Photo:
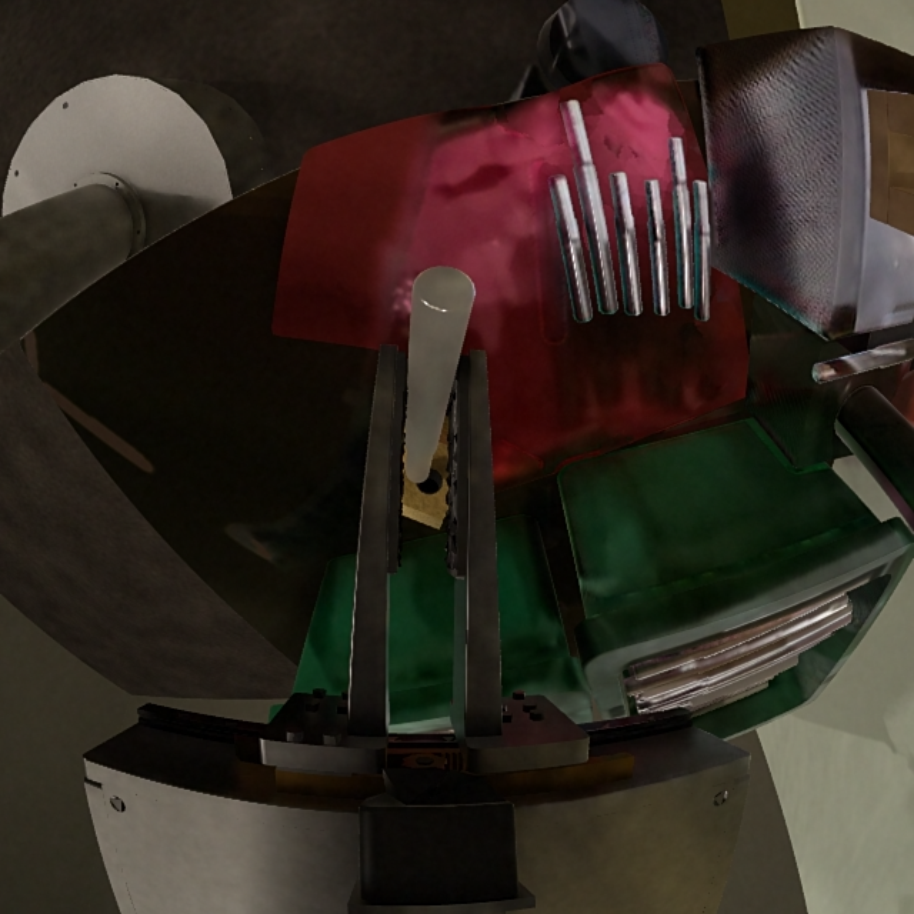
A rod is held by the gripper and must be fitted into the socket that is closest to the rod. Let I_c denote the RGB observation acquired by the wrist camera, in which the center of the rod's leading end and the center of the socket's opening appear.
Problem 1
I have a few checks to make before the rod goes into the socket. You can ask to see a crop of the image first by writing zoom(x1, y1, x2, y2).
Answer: zoom(360, 400, 510, 550)
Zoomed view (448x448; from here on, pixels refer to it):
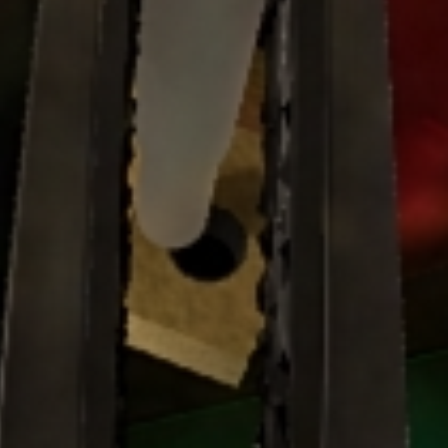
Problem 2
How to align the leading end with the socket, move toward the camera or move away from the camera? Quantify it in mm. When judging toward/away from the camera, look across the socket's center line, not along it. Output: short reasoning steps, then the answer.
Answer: Leading end at (171, 216), socket at (207, 243)
Gap along the axis ≈ 2.3 mm
Pushed straight in, it lands at (171, 220)
Its miss has a component of 16.2 px away from the camera
Scale that way ≈ 6.71 px/mm
Offset = 16.2 / 6.71 = 2.4 mm
Answer: Toward, 2.4 mm
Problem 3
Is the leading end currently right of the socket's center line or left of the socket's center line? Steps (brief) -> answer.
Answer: Leading end at (171, 216), socket at (207, 243)
Gap along the axis ≈ 2.3 mm
Pushed straight in, it lands at (171, 220)
Its miss has a component of 40.0 px left
Scale that way ≈ 6.96 px/mm
Offset = 40.0 / 6.96 = 5.7 mm
Answer: Left
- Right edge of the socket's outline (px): (243, 250)
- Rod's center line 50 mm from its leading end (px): (188, 91)
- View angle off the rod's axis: 16 deg
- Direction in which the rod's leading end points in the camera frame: [-0.12, 0.30, 0.95]
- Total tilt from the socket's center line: 0 deg
